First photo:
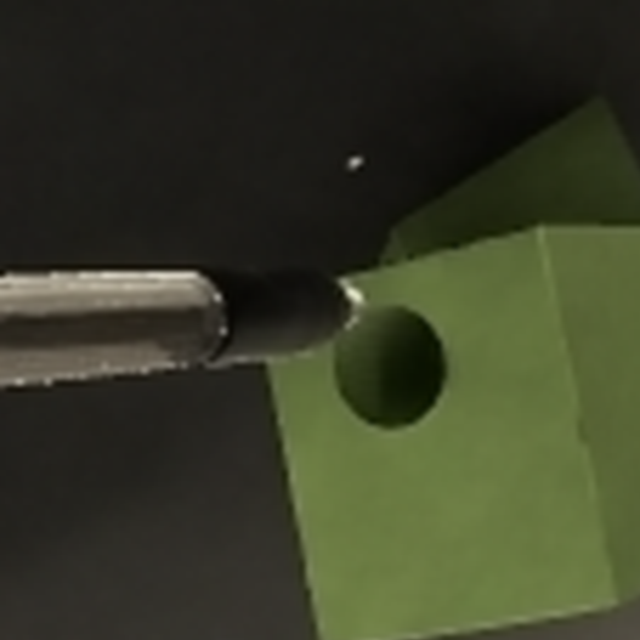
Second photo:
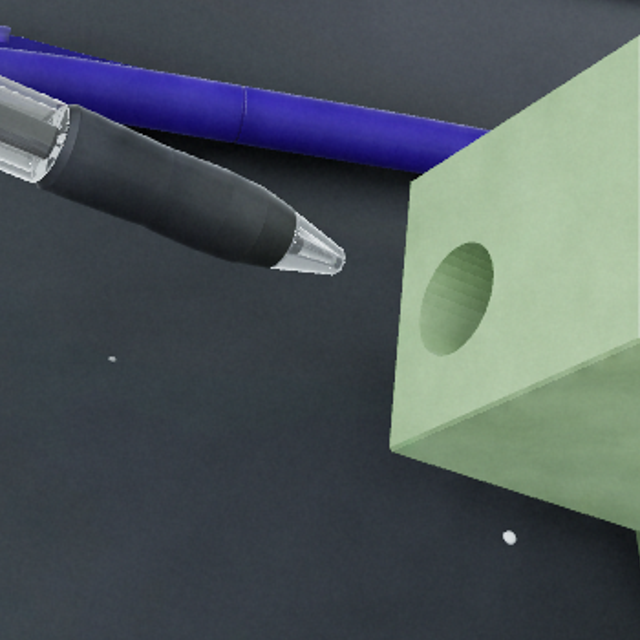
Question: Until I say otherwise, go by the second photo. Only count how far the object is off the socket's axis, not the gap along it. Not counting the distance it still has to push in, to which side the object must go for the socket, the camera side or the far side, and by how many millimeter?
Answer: To the camera side, 8.1 mm.

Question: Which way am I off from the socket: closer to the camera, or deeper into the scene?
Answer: Deeper into the scene.

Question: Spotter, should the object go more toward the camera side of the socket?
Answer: Yes
